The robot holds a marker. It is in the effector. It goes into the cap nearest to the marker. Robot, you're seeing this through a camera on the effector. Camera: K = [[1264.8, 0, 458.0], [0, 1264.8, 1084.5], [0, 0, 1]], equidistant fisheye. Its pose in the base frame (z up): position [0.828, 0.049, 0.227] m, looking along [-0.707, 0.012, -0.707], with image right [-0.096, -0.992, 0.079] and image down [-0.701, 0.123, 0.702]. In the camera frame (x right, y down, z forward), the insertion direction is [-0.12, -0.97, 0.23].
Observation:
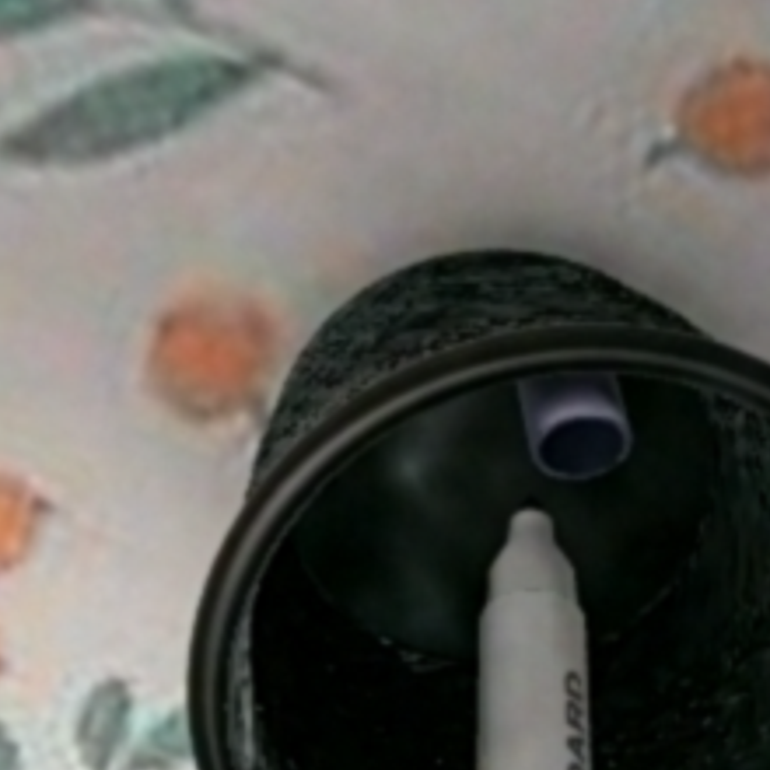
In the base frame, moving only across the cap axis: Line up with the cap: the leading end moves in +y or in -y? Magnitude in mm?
-y, 8.5 mm
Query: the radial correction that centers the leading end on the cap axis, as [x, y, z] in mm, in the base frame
[6.4, -8.5, 4.0]
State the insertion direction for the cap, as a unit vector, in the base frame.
[0.53, 0.00, -0.85]
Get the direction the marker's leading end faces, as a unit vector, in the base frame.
[0.46, -0.13, -0.88]
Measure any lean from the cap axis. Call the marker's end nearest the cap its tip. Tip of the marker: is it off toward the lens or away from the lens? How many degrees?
Away from the lens, 6°
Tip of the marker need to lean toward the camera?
Yes
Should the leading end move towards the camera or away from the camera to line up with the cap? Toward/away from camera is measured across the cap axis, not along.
towards
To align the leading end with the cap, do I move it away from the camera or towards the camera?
towards
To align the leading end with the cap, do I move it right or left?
right
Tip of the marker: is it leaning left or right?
Right.
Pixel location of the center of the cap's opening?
(582, 447)
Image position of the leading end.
(530, 496)
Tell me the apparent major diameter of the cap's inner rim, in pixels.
87 px
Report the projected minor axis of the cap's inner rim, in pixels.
55 px
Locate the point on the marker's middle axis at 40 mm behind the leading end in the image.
(533, 697)
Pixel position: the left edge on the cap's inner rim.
(538, 455)
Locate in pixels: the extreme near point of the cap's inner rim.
(576, 419)
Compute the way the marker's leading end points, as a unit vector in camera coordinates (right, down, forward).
[0.02, -0.95, 0.30]
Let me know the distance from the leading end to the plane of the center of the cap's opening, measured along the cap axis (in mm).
3.1 mm
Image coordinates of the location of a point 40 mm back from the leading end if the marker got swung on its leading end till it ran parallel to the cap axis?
(570, 707)
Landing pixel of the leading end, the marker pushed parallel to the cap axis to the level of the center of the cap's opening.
(527, 482)
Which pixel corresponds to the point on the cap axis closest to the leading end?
(585, 461)
